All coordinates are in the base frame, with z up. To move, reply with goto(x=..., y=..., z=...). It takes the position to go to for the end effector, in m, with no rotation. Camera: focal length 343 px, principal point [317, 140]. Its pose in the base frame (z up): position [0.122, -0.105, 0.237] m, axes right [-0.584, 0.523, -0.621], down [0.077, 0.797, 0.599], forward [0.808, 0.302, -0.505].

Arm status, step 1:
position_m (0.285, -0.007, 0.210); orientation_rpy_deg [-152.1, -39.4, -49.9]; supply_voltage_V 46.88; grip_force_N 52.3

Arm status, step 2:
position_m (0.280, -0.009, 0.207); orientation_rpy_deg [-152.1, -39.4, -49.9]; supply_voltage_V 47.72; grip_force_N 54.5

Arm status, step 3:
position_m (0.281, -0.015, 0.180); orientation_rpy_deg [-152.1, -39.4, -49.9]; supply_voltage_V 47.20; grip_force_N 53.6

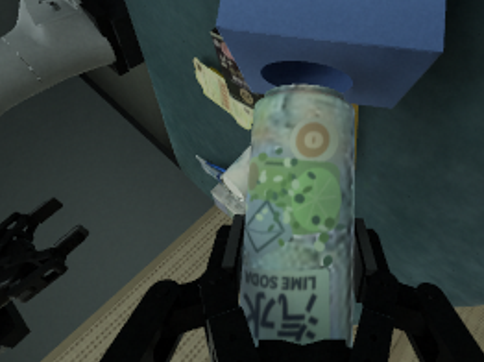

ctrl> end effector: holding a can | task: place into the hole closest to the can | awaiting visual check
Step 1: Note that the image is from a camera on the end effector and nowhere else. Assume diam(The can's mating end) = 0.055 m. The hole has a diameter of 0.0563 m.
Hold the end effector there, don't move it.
goto(x=0.281, y=-0.015, z=0.180)
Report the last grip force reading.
53.6 N
